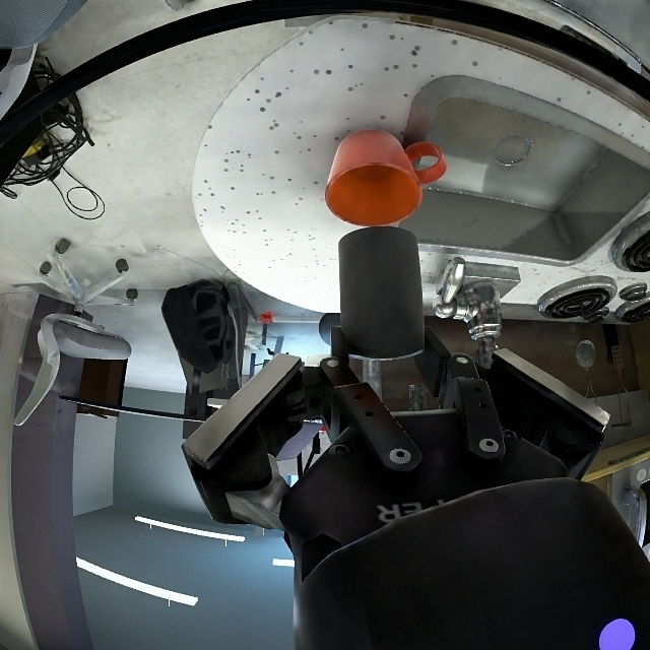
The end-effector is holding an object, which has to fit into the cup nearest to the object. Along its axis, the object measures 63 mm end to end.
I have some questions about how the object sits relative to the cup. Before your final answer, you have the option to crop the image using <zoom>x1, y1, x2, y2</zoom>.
<zoom>210, 100, 480, 370</zoom>
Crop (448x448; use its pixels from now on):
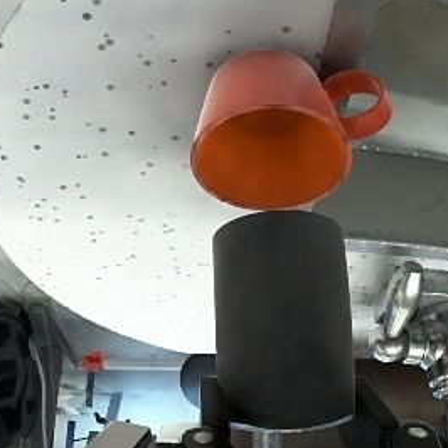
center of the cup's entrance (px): [271, 164]
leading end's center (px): [277, 237]
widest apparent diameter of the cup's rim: 149 px
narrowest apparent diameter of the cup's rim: 98 px
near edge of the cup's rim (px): [266, 109]
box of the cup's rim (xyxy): [196, 109, 346, 208]
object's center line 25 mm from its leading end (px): [282, 310]
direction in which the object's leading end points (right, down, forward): [-0.02, -0.99, 0.15]

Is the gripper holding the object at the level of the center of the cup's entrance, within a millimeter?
no
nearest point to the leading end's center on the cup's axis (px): [277, 236]
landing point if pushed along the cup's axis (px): [272, 165]
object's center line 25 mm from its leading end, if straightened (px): [281, 305]

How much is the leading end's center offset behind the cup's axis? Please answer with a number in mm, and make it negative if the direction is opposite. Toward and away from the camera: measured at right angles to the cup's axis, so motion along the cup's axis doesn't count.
0.7

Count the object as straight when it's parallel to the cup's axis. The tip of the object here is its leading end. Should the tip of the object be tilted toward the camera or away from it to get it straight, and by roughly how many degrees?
Away from the camera, 11°

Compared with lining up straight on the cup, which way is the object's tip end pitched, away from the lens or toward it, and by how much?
Toward the lens, 11°
